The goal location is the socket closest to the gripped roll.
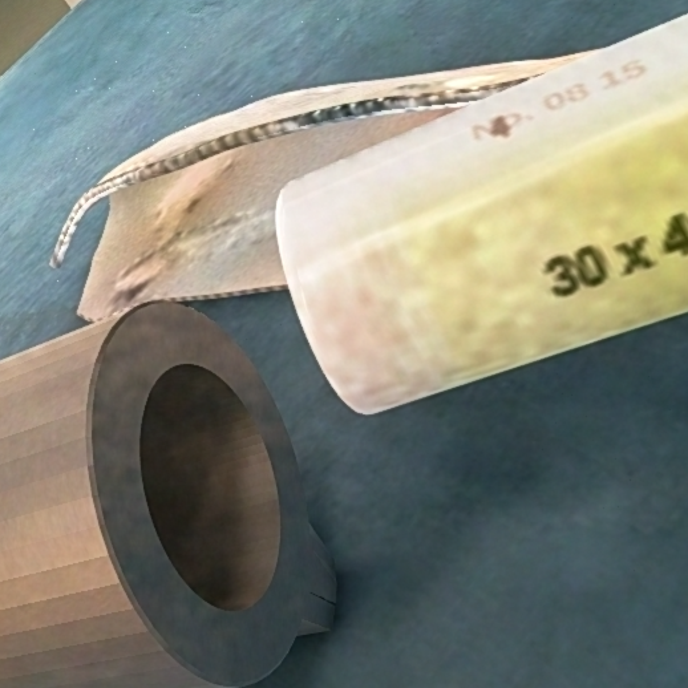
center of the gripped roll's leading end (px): [321, 301]
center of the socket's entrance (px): [216, 483]
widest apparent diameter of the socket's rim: 253 px
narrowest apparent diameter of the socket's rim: 130 px
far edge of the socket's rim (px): [269, 459]
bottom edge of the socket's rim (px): [254, 604]
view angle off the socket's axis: 59.1 deg
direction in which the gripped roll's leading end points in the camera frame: [-0.89, 0.31, 0.34]
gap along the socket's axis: 29.5 mm
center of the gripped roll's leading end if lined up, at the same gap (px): [371, 441]
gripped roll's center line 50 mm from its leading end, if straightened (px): [654, 182]
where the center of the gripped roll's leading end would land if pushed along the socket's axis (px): [170, 356]
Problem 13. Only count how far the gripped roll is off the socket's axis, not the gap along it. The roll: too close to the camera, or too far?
Too close
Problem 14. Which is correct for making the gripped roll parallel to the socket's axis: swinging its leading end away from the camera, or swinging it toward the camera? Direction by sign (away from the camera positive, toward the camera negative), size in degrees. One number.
8.9
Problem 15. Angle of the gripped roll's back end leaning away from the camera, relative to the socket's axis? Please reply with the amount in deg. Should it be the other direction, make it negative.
8.9
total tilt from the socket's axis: 9.0 deg
